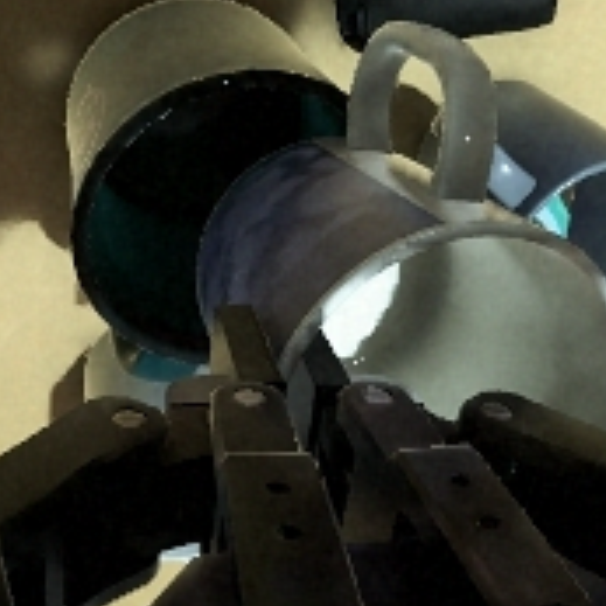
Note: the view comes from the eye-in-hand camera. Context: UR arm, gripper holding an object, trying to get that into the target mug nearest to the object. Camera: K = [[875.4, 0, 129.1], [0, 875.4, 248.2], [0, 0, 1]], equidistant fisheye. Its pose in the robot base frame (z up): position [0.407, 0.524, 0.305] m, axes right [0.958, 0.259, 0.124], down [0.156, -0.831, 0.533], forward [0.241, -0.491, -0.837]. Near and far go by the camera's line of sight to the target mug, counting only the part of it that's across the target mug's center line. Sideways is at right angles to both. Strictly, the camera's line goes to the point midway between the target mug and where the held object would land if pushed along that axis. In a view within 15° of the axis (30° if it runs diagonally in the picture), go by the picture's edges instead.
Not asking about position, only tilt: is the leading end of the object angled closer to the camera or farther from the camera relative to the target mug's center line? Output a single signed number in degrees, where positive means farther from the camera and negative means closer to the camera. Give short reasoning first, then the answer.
Leading end at (327, 269)
50 mm back along its center line: (387, 336)
If it were straight, that would be at (390, 385)
The difference has a component of 39.0 px closer to the camera
At about 2.96 px/mm, that's 39.0 / 2.96 = 13.2 mm
Its back end leans asin(13.2 / 50) = 15° that way, so its leading end points farther from the camera
Answer: 15
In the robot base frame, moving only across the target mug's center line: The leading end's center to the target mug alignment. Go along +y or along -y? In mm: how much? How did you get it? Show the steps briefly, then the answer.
Move right ≈ -16.7 mm, along [0.73, 0.68, 0.00]
Move farther from the camera ≈ -7.1 mm, along [0.68, -0.73, 0.00]
y: -16.7 × 0.68 + -7.1 × -0.73 = -6.2 mm
Answer: -y, 6.2 mm
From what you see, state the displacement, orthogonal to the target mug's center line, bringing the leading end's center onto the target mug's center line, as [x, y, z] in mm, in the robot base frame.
[-17.1, -6.1, 0.0]
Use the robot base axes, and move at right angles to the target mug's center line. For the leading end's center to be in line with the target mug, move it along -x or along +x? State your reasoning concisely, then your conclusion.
Move right ≈ -16.7 mm, along [0.73, 0.68, 0.00]
Move farther from the camera ≈ -7.1 mm, along [0.68, -0.73, 0.00]
x: -16.7 × 0.73 + -7.1 × 0.68 = -17.0 mm
Answer: -x
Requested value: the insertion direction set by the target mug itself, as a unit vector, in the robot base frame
[0.00, 0.00, -1.00]
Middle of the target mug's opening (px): (246, 235)
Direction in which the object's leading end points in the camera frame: [-0.07, -0.29, 0.96]
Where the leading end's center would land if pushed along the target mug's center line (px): (304, 227)
